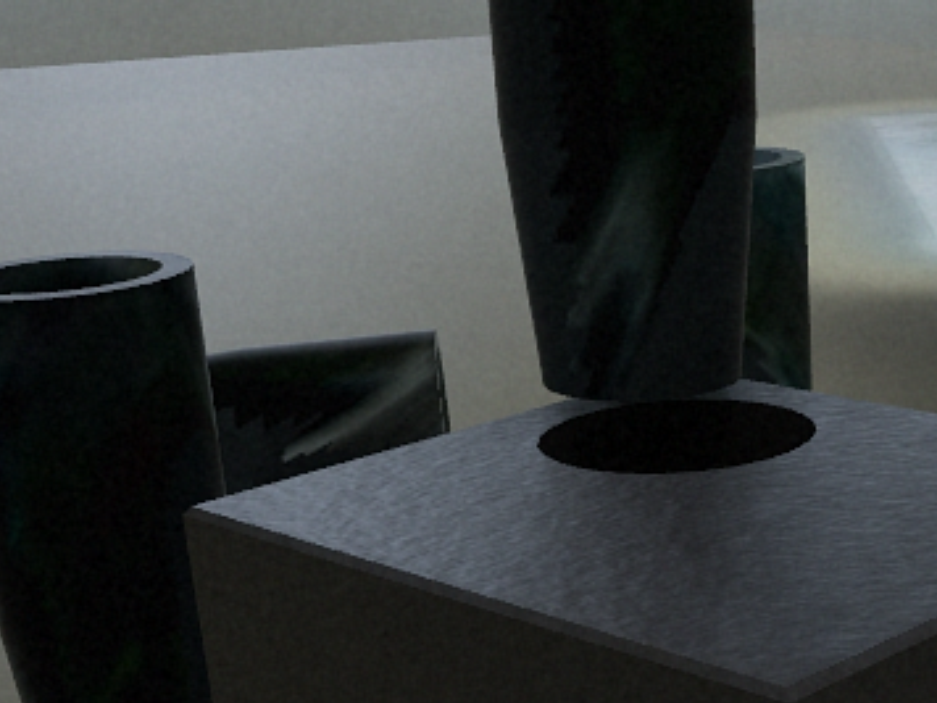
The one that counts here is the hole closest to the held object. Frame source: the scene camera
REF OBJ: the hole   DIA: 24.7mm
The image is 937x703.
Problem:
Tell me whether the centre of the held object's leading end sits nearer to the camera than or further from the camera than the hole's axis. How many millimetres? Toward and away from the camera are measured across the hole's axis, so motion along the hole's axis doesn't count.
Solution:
Further, 13.5 mm

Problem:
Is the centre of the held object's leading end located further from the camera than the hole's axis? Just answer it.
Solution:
Yes

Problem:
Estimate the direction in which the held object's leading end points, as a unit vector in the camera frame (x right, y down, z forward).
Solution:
[0.02, 0.94, 0.35]

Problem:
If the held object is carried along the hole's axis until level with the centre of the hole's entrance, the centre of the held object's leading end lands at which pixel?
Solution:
[644, 399]

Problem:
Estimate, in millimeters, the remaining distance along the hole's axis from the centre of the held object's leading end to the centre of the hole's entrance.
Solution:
2.0 mm

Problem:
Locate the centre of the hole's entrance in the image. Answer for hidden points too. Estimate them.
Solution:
[677, 434]

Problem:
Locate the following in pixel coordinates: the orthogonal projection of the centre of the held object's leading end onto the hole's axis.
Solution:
[675, 411]

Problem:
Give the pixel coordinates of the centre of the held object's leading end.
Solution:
[642, 377]

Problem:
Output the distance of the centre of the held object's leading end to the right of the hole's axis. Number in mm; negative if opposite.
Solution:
-2.8

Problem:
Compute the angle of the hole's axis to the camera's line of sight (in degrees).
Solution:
75°

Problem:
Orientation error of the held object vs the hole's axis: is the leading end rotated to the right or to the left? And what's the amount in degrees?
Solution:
Left, 1°

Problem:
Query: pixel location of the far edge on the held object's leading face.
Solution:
[641, 356]

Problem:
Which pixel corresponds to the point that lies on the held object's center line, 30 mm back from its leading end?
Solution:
[624, 49]
